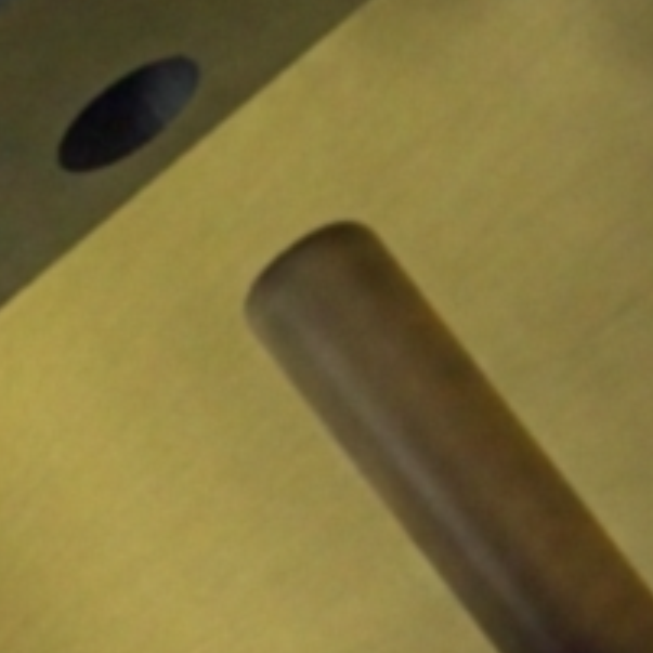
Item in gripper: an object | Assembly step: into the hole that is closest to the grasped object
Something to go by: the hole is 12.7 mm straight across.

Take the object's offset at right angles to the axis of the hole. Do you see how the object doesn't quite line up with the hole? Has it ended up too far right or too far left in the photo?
It's ended up too far right.
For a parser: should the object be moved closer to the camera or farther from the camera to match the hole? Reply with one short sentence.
It should be moved closer to the camera.
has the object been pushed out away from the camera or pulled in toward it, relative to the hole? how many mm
pushed out away from the camera, 6.4 mm
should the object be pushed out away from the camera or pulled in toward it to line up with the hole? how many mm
pulled in toward the camera, 6.4 mm
